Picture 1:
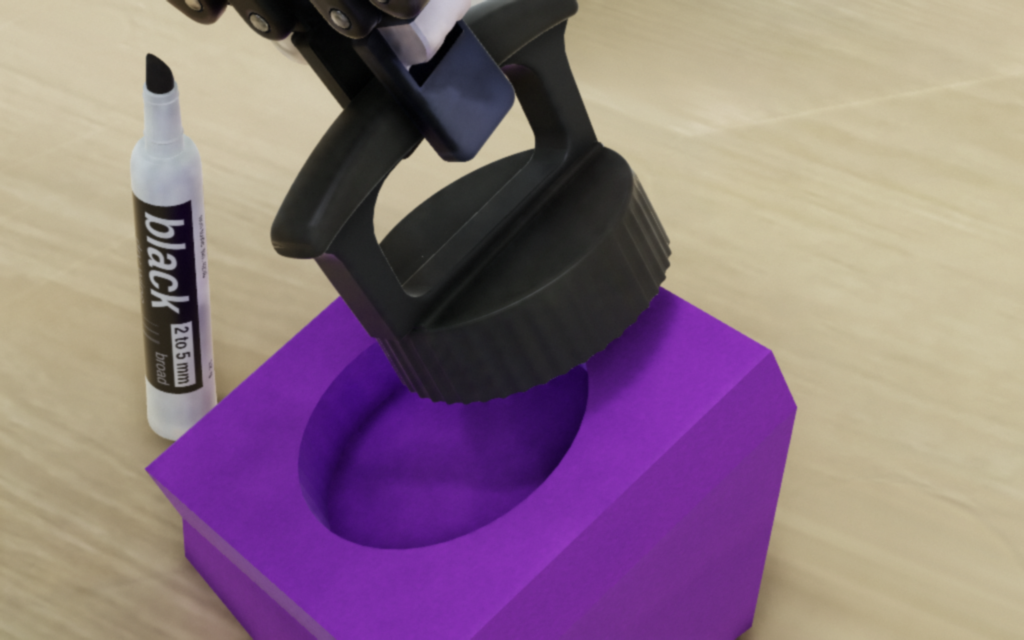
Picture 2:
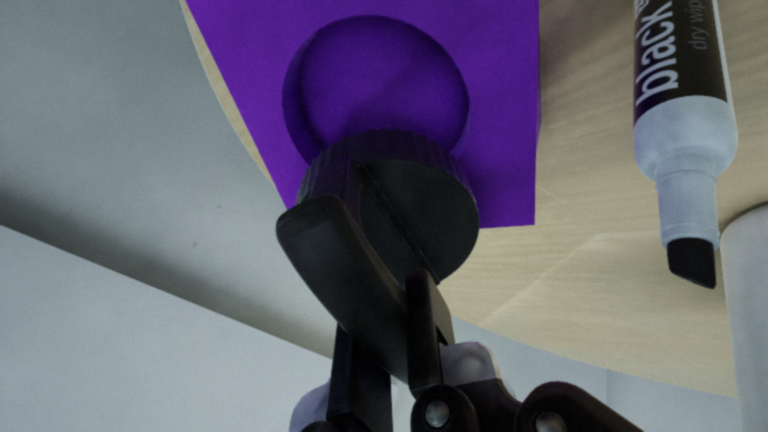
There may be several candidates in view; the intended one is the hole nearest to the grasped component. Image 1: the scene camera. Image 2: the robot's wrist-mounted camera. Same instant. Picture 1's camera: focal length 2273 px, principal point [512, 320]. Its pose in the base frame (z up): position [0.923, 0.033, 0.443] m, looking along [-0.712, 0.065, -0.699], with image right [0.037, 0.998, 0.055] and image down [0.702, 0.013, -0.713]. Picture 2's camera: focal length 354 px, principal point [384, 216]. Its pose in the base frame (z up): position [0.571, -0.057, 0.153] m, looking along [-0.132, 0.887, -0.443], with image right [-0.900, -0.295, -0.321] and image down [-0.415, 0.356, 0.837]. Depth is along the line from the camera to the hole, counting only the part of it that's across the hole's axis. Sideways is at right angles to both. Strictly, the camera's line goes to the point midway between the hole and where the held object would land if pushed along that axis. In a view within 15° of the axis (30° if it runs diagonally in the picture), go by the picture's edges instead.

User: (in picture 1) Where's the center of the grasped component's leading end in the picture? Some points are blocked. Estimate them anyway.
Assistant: [532, 304]
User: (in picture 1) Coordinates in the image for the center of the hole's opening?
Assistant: [440, 421]
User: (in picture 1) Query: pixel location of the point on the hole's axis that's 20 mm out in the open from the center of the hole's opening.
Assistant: [405, 364]
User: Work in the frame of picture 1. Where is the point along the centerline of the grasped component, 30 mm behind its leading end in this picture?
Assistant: [474, 200]
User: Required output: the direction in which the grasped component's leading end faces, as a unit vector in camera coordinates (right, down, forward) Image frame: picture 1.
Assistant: [0.43, 0.77, 0.48]
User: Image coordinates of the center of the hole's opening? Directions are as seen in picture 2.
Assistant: [373, 121]
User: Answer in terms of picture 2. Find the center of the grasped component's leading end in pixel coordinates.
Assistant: [383, 204]
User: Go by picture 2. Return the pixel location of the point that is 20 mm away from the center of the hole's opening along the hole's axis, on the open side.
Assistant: [361, 146]
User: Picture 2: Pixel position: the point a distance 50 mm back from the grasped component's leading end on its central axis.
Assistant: [392, 306]
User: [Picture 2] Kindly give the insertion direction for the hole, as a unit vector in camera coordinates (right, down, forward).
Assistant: [0.17, -0.61, 0.77]
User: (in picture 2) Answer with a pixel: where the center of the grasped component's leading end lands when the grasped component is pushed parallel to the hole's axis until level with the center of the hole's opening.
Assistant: [387, 192]
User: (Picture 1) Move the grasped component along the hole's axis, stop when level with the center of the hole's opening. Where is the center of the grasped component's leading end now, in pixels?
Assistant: [546, 331]
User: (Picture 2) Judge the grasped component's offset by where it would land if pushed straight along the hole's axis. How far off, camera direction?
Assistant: 28.5 mm too far from the camera.
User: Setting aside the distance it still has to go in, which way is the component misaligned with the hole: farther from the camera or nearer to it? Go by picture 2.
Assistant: Farther
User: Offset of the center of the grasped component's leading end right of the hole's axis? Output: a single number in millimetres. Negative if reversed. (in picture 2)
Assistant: 15.1
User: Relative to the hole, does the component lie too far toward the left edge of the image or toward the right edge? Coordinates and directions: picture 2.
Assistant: It lies too far toward the right edge.
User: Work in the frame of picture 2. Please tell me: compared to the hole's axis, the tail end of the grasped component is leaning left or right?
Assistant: right
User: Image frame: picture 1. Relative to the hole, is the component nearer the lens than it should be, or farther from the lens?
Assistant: Farther
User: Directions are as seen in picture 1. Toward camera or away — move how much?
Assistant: 8.2 mm toward the camera.
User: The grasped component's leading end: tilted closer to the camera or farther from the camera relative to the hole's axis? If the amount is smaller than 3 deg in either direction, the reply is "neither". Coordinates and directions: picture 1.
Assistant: closer
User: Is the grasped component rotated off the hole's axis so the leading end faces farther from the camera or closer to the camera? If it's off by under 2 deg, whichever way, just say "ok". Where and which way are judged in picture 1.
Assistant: closer
